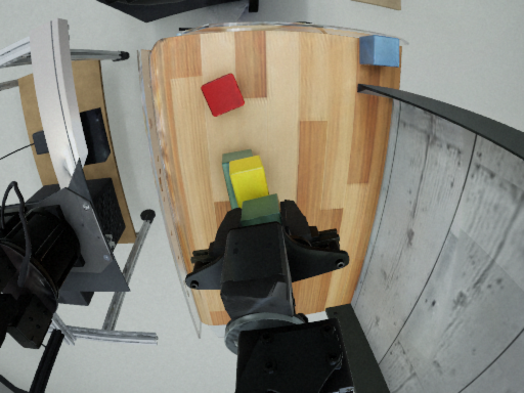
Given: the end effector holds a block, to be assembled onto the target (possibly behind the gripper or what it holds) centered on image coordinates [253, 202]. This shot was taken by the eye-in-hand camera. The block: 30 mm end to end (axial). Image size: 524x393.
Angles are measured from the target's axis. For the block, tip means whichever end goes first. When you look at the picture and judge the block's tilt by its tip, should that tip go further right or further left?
The tip should go further left.

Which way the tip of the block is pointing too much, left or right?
It points too much to the right.

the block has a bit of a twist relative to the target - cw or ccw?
ccw

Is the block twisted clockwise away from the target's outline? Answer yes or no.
No

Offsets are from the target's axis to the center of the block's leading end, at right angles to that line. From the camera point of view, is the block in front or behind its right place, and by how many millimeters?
Behind, 7 mm

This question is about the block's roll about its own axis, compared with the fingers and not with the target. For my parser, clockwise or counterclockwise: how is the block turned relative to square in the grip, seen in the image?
counterclockwise

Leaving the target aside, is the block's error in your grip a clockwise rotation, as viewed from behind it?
No

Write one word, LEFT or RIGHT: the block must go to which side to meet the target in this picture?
LEFT

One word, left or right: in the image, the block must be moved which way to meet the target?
left
